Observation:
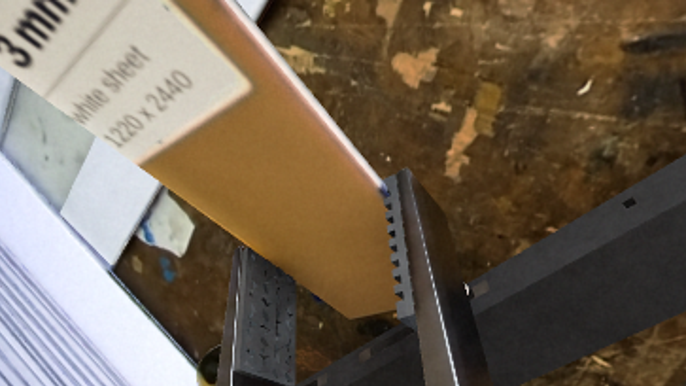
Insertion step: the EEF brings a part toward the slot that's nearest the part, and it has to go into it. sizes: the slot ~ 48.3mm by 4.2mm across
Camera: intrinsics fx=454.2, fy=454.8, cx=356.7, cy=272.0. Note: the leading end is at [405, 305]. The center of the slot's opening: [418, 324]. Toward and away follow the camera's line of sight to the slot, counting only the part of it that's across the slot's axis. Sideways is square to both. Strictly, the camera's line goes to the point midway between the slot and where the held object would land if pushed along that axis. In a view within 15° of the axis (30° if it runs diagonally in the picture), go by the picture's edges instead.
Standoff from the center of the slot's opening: 11.7 mm
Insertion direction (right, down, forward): [0.68, 0.52, 0.52]

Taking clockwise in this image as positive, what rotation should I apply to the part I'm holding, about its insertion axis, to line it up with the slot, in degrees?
-14°

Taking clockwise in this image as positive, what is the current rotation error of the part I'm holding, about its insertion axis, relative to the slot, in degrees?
+14°
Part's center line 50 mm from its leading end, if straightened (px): [301, 224]

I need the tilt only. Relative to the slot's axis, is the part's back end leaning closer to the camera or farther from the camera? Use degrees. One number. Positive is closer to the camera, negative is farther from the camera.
13
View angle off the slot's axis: 49 deg
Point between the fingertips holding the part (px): [335, 233]
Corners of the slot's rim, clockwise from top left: [369, 348], [472, 288], [474, 297], [370, 357]

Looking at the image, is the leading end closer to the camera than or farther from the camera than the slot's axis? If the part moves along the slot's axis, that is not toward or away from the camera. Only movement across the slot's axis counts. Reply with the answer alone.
Closer
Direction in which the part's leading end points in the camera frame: [0.54, 0.48, 0.69]

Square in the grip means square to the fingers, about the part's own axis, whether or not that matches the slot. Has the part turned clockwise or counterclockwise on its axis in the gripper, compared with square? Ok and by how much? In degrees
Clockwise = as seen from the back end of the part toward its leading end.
Clockwise, 6 deg
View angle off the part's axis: 39 deg
